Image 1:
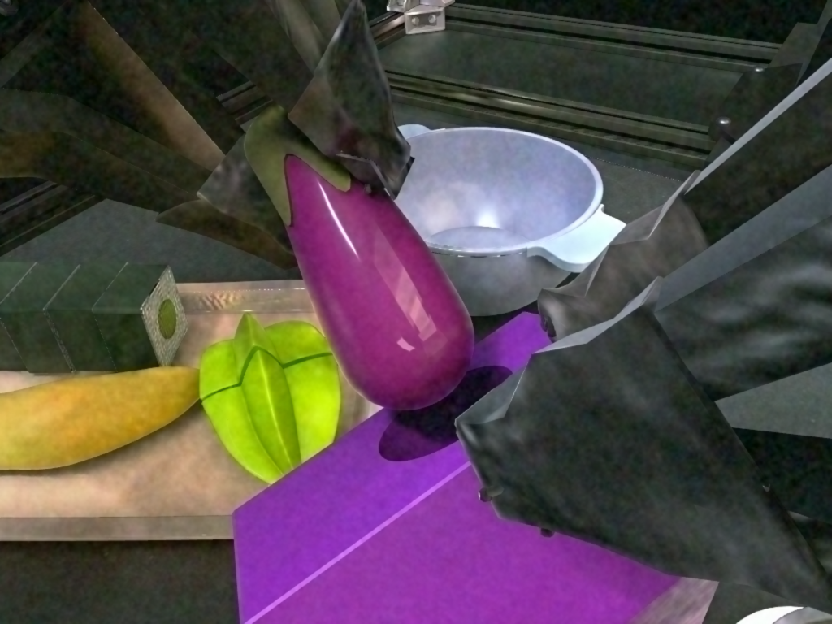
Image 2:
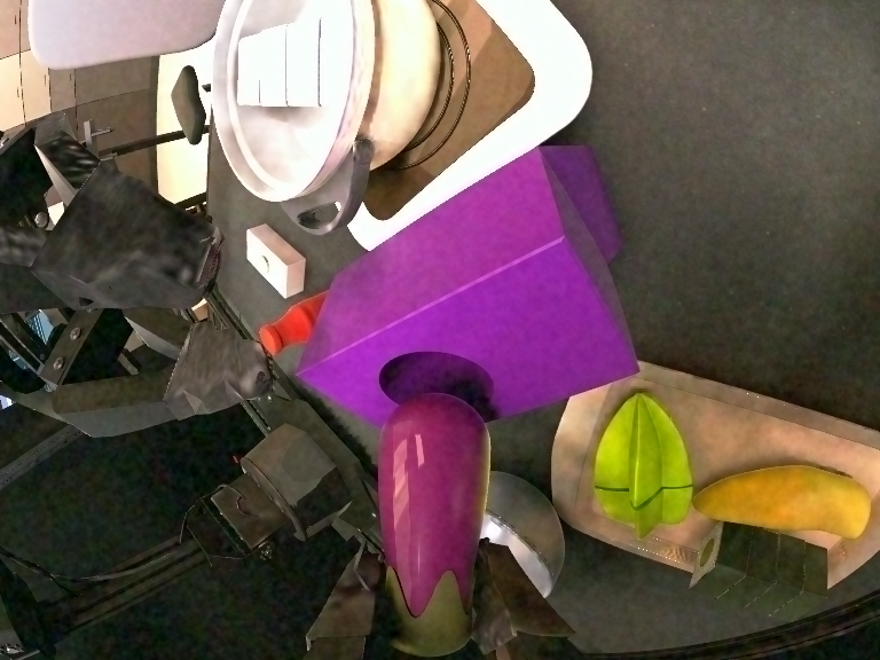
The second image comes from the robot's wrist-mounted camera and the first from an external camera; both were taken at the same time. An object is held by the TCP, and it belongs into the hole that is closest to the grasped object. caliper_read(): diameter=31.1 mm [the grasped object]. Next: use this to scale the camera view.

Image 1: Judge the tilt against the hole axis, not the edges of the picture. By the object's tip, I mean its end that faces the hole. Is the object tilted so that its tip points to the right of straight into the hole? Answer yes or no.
no
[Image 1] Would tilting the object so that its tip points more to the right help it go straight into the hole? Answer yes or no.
yes
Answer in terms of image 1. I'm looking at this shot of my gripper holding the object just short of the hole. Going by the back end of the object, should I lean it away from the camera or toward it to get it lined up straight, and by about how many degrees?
Toward the camera, 12.4°
